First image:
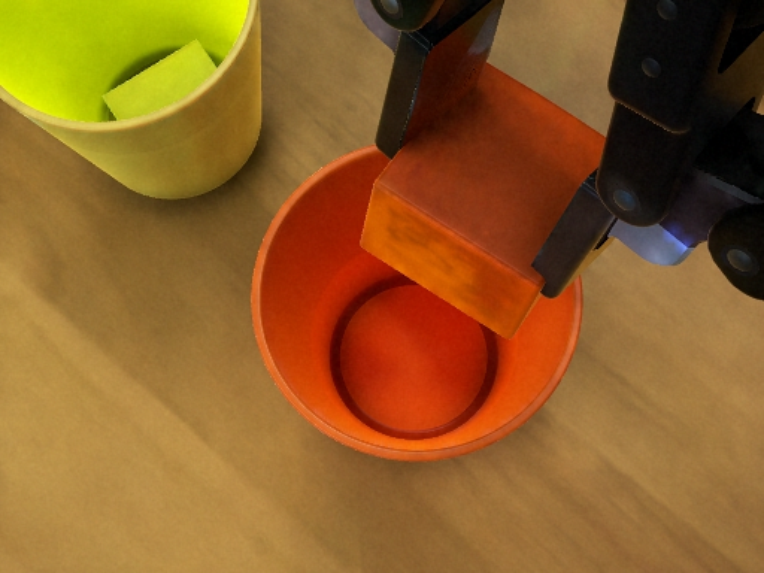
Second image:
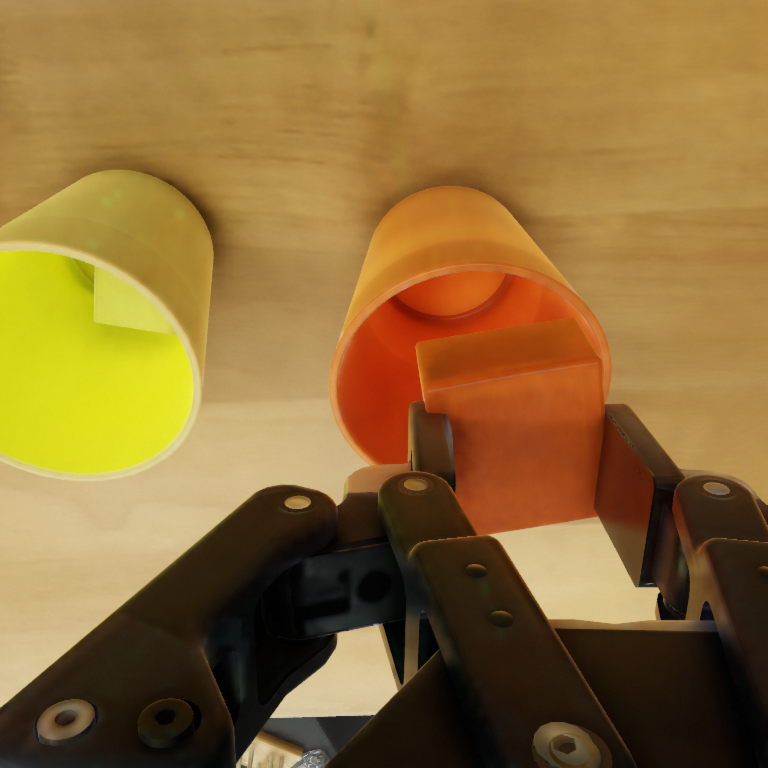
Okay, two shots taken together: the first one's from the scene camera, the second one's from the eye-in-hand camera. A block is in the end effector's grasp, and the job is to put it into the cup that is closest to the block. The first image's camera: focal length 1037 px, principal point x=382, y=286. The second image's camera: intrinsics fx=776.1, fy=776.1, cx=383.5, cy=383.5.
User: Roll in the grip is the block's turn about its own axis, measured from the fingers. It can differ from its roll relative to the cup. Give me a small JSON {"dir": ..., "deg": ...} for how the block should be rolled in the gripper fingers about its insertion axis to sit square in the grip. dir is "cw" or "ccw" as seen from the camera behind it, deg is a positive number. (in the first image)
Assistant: {"dir": "cw", "deg": 10}
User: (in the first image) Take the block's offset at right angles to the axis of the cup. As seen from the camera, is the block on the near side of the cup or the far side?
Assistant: far
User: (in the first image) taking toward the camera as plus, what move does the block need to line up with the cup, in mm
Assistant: +9 mm
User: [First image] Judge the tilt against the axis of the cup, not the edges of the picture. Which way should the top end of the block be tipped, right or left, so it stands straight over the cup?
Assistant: It should be tipped left.
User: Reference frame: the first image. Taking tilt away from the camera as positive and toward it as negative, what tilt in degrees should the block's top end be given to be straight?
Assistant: -11°
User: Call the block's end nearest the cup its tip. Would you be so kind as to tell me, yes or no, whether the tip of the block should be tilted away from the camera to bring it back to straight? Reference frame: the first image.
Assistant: Yes
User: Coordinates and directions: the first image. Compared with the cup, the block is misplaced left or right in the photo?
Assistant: Right
